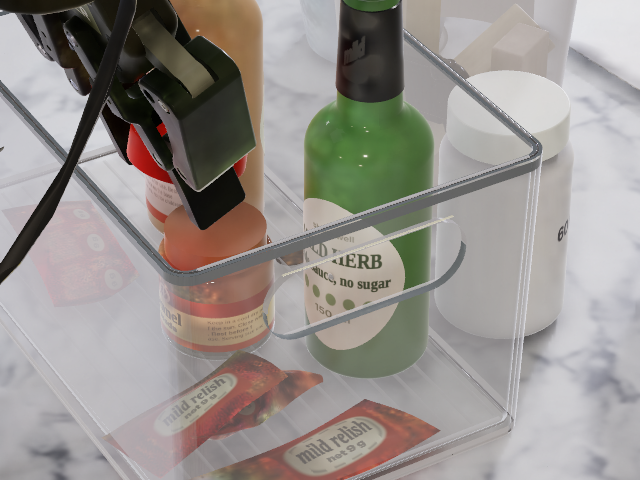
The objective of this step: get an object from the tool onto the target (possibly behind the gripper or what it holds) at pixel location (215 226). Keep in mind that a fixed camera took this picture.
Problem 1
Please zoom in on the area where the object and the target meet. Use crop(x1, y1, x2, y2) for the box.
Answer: crop(30, 90, 290, 350)
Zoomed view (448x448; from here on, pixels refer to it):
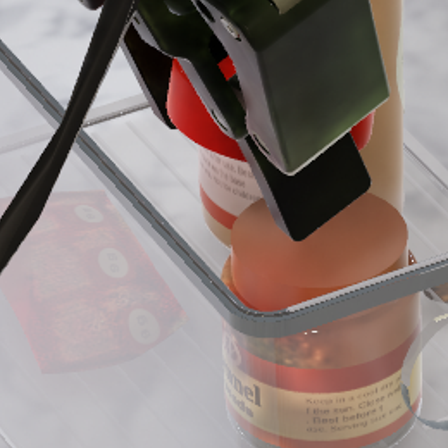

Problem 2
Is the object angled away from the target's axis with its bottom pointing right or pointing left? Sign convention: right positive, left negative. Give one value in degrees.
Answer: -9

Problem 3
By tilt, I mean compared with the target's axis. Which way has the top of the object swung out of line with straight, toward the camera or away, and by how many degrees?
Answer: Away from the camera, 6°

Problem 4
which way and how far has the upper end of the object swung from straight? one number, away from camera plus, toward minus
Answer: +6°

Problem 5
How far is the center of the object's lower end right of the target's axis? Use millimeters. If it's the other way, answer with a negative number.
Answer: -10

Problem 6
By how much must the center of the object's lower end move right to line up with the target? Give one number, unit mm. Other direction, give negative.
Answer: 10

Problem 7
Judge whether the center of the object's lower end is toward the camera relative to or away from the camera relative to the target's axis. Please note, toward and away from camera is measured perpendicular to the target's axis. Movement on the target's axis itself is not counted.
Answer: Toward

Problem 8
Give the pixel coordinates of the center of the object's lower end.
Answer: x=269, y=118

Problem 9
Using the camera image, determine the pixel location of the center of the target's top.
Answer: x=319, y=235

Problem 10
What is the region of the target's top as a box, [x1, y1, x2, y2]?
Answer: [229, 184, 408, 288]

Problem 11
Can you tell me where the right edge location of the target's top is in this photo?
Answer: x=408, y=232

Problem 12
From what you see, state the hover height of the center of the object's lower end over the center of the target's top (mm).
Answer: 40

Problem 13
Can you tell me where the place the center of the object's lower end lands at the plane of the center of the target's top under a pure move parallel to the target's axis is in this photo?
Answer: x=274, y=268

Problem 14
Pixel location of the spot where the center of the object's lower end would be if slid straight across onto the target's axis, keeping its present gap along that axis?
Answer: x=314, y=85
